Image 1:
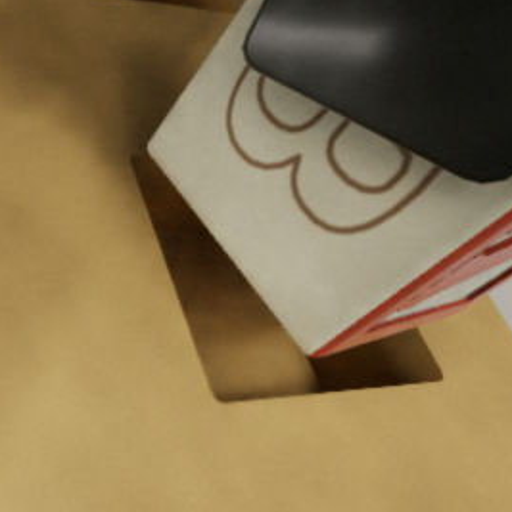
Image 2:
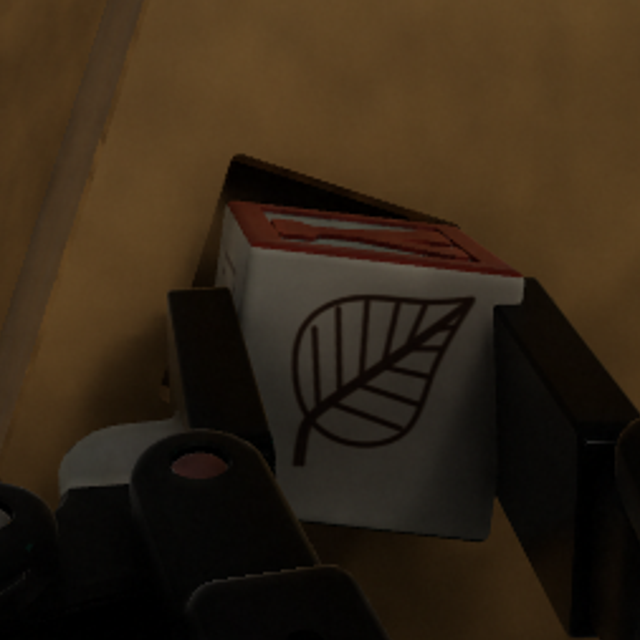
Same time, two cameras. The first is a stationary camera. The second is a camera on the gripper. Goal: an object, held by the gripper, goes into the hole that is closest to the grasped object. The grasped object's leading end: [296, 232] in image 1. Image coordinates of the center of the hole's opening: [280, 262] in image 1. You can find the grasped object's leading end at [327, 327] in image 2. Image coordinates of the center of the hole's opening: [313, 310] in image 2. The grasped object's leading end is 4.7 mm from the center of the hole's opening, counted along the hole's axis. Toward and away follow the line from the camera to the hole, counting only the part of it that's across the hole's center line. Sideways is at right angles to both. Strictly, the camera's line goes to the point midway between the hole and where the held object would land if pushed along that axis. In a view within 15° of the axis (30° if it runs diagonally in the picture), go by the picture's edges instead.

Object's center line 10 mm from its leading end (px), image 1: [361, 171]
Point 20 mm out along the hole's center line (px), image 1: [416, 158]
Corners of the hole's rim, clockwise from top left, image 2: [232, 151], [463, 226], [393, 469], [156, 398]
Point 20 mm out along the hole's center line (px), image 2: [365, 331]
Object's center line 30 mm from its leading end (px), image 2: [371, 395]
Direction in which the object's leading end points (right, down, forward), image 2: [-0.02, -0.05, 1.00]
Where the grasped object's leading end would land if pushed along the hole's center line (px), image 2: [316, 322]
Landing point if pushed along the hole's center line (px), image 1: [270, 253]
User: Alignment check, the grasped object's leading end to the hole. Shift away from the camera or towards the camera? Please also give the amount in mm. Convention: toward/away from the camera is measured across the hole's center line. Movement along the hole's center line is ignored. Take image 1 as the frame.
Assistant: 0.0 mm
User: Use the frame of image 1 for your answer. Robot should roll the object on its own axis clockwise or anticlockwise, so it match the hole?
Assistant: clockwise
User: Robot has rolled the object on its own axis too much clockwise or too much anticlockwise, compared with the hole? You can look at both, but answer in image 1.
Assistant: anticlockwise
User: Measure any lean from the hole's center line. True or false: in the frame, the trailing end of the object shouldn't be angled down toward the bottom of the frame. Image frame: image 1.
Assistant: False
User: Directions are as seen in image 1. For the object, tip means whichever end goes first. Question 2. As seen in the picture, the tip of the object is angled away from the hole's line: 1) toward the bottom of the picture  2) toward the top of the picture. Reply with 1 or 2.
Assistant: 1
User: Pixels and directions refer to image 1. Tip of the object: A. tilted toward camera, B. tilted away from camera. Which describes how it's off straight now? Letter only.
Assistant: A
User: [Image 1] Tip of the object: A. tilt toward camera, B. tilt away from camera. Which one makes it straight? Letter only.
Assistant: B
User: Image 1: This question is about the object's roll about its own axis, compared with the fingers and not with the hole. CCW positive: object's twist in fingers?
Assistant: -9°
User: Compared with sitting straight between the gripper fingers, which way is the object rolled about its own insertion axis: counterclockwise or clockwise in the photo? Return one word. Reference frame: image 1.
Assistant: clockwise
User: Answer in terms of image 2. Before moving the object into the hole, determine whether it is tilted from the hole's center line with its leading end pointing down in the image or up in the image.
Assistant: Up
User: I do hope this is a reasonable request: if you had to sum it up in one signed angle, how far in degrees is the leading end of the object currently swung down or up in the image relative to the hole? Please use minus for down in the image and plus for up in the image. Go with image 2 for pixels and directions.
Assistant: +9°
